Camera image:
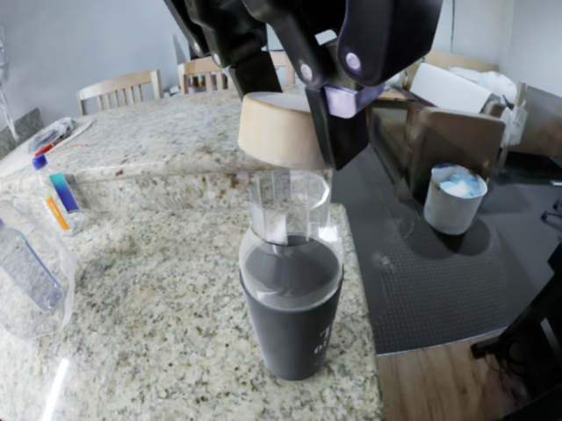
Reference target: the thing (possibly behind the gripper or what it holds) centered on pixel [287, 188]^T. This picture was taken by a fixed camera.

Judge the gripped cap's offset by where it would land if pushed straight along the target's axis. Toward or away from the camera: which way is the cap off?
Toward the camera

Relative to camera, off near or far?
Near

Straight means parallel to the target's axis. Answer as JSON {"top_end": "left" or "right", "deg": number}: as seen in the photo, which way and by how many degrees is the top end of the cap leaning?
{"top_end": "right", "deg": 12}

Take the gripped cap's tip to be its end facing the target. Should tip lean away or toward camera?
away

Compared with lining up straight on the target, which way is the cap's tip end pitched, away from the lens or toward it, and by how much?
Toward the lens, 7°

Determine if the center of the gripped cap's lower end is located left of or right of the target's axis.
right

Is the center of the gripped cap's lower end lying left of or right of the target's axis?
right

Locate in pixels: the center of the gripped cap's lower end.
(290, 149)

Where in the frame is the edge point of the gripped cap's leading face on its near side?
(293, 169)

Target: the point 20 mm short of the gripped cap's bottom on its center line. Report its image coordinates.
(298, 108)

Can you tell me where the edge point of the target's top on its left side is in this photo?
(247, 190)

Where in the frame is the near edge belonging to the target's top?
(288, 215)

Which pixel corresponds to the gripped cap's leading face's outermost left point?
(238, 141)

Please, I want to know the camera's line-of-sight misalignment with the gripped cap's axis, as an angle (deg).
72 degrees

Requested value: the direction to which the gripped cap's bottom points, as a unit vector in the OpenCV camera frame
[-0.16, 0.84, 0.52]

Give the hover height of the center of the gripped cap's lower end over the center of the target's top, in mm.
23.8 mm

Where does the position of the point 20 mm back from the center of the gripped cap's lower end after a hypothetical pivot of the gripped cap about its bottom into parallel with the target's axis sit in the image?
(289, 108)

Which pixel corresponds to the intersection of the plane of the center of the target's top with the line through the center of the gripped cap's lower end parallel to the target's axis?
(292, 190)
